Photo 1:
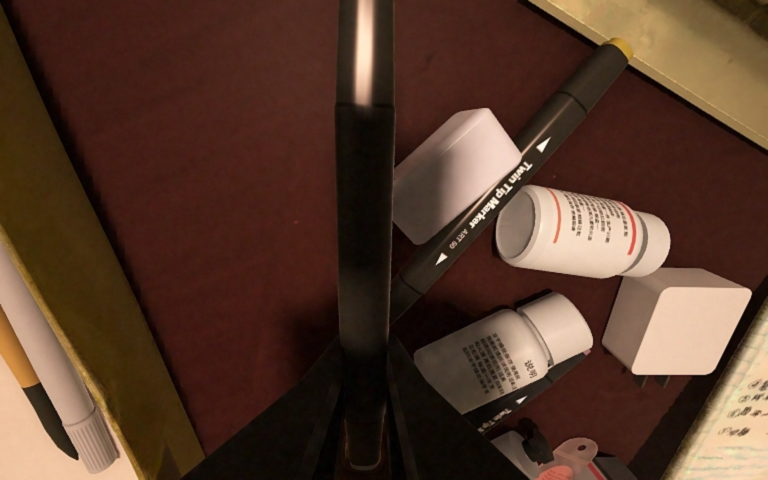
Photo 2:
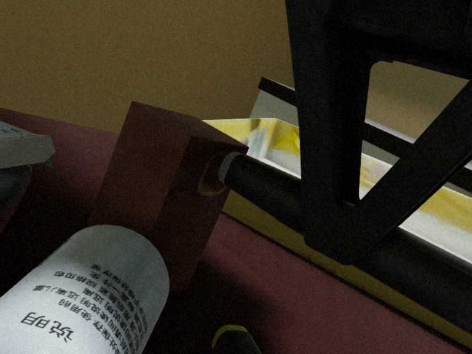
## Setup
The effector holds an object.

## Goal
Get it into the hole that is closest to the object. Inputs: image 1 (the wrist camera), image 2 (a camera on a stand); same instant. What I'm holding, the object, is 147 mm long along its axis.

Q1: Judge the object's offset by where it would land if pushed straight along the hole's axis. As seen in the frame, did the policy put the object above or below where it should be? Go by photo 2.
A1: Above
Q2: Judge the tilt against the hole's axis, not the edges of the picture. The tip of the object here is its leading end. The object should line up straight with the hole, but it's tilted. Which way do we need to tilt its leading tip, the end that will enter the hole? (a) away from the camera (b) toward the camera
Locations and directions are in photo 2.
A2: a
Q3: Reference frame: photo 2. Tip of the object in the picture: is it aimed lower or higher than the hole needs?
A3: lower
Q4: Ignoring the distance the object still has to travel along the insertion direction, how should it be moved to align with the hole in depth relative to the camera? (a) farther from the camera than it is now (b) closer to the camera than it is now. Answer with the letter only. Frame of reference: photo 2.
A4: a
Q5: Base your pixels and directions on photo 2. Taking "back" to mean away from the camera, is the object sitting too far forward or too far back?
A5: too far forward
